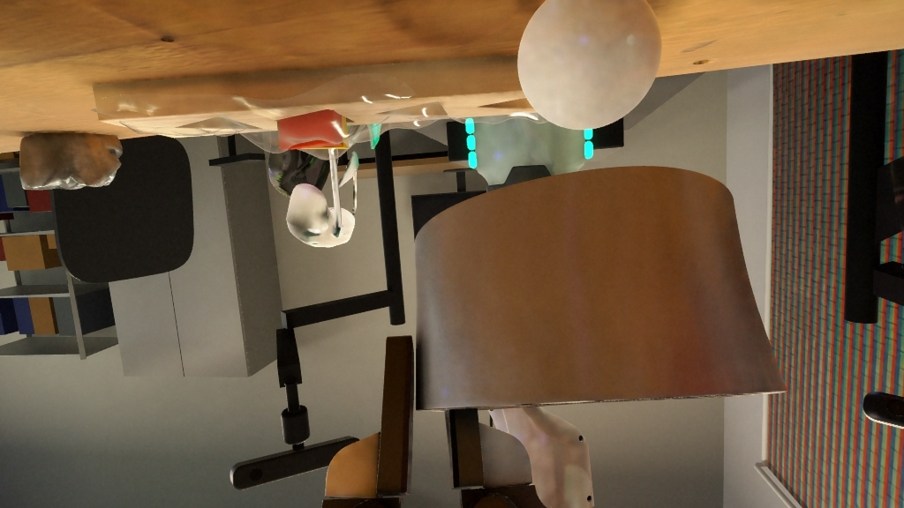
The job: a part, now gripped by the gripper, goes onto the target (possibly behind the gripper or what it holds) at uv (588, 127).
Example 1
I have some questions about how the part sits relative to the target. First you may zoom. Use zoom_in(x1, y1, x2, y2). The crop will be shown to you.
zoom_in(340, 0, 840, 500)
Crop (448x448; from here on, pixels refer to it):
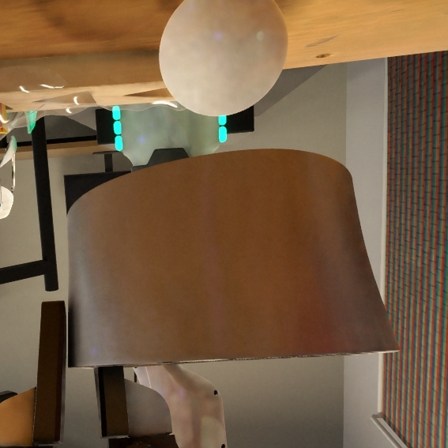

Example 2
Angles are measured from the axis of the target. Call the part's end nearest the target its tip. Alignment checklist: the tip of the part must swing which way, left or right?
right

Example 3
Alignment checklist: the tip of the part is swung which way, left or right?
left

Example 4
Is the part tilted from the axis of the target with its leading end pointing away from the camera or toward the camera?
away
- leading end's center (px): x=199, y=215
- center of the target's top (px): x=222, y=113
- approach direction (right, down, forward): [-0.07, -0.99, -0.12]
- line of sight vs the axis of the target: 83 degrees
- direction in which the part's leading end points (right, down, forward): [-0.06, -0.94, 0.33]
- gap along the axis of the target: 34 mm
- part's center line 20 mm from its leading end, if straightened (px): x=201, y=271
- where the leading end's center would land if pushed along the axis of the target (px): x=195, y=116
